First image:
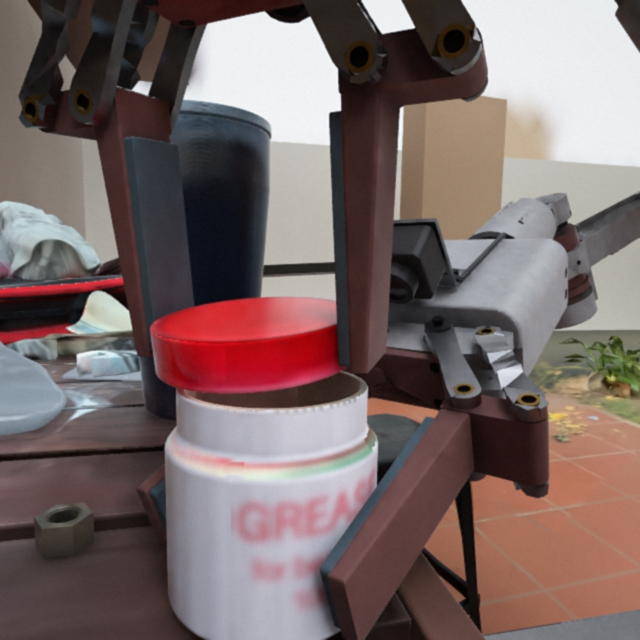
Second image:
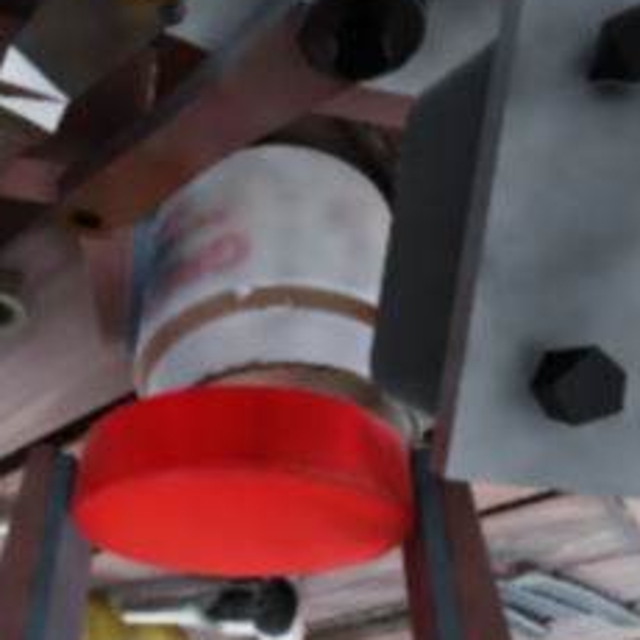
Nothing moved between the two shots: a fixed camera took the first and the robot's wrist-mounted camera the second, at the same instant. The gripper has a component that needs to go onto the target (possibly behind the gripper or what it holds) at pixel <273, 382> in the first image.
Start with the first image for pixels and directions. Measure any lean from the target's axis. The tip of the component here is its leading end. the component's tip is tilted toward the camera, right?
no
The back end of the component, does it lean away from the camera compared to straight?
No
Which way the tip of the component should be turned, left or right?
It should be turned to the left.
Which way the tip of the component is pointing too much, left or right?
It points too much to the right.
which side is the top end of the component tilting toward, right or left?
left
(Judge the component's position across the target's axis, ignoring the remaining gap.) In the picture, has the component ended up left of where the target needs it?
Yes
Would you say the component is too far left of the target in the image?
Yes
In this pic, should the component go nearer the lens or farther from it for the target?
Nearer
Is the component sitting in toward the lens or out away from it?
out
